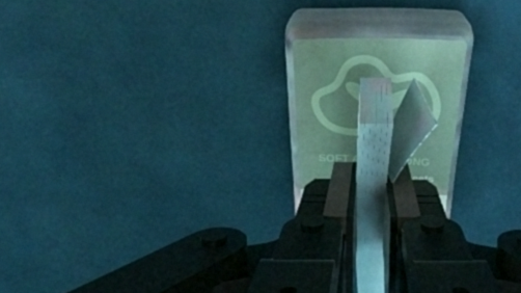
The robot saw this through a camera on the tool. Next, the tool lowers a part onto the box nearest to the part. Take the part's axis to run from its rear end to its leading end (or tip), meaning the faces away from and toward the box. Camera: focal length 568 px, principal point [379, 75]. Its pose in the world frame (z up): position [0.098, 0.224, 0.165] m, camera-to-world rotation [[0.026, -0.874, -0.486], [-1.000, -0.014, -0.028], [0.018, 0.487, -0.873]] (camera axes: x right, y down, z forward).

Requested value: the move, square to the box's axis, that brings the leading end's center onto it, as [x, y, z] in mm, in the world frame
[2.3, 0.3, 0.0]
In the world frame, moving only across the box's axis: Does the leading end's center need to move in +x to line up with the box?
Yes
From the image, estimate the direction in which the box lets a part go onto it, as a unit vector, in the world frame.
[0.00, 0.00, -1.00]
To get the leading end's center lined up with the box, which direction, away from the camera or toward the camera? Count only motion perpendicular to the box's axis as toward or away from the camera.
Toward
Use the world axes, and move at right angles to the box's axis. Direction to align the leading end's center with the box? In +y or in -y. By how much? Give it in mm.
+y, 0.3 mm
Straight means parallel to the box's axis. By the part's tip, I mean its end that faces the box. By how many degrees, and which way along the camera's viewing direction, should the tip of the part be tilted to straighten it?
5° away from the camera
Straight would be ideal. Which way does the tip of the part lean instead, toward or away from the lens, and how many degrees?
Toward the lens, 5°
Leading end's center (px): [378, 183]
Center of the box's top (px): [376, 145]
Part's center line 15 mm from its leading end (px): [378, 222]
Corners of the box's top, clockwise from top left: [290, 36], [467, 39], [446, 232], [301, 231]
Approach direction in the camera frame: [-0.02, -0.49, 0.87]
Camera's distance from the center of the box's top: 18.0 cm
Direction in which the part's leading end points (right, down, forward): [-0.02, -0.56, 0.83]
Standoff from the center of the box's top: 15.6 mm
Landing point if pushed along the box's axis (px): [377, 150]
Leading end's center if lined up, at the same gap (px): [377, 176]
